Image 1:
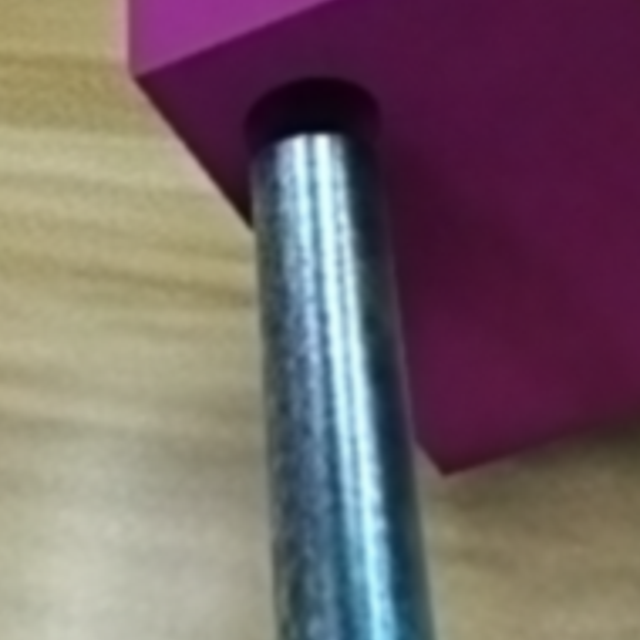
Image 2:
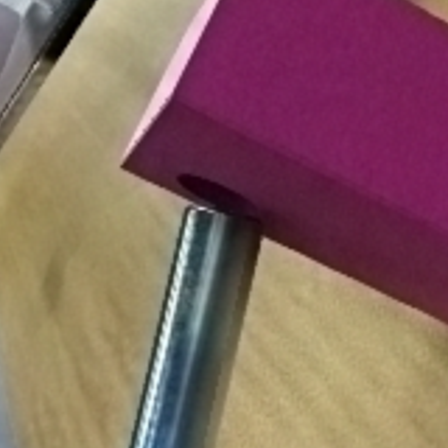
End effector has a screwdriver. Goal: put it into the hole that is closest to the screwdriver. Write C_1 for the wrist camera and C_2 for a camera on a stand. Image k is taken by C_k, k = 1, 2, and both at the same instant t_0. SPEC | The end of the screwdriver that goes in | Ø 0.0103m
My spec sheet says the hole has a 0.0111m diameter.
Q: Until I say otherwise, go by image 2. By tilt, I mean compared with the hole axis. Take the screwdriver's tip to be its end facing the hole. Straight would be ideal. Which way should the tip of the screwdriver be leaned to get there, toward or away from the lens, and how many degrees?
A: Away from the lens, 10°
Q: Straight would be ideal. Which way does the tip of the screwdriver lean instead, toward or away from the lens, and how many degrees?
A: Toward the lens, 10°
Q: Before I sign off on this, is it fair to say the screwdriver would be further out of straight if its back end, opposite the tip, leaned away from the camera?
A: Yes
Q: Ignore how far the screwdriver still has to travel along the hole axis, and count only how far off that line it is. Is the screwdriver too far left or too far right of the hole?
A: right
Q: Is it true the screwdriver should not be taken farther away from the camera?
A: Yes
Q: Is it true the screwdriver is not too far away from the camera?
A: No
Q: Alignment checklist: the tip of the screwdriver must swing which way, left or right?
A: right
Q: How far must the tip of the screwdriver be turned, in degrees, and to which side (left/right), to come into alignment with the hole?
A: 12 degrees, right
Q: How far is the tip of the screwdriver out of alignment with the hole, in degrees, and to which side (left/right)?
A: 12 degrees, left
